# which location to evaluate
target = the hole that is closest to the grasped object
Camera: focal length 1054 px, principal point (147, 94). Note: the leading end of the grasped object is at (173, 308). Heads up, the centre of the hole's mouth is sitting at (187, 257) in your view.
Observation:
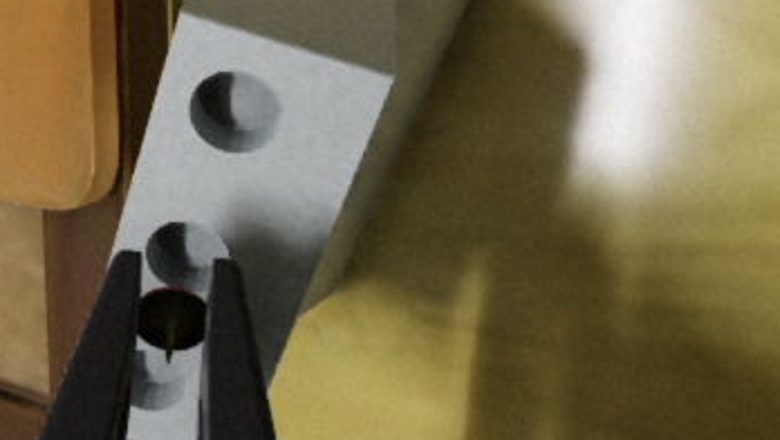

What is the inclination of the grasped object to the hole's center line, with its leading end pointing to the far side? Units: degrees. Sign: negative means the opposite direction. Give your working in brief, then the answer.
If it were straight, the grasped object would be seen about 40° from end-on
It's seen about 41° from end-on
Its back end leans 41 - 40 = 1° to the far side, so its leading end points to the near side
Answer: -1
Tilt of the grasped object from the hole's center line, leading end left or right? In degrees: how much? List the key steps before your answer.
Leading end at (173, 308)
10 mm back along its center line: (168, 360)
If it were straight, that would be at (159, 357)
The difference has a component of 9.3 px right
At about 7.79 px/mm, that's 9.3 / 7.79 = 1.2 mm
Its back end leans asin(1.2 / 10) = 7° that way, so its leading end points left
Answer: left, 7°
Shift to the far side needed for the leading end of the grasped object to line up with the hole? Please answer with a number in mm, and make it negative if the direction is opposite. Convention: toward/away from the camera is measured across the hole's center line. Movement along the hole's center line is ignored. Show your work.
Leading end at (173, 308), hole at (187, 257)
Gap along the axis ≈ 11.5 mm
Pushed straight in, it lands at (186, 259)
Its miss has a component of 1.9 px to the far side
Scale that way ≈ 5.51 px/mm
Offset = 1.9 / 5.51 = 0.3 mm
Answer: -0.3
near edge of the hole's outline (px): (196, 223)
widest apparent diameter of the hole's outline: 86 px
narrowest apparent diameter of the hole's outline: 69 px
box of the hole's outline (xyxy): [145, 221, 229, 292]
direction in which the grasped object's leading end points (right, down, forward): [0.08, -0.49, 0.87]
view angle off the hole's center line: 37°
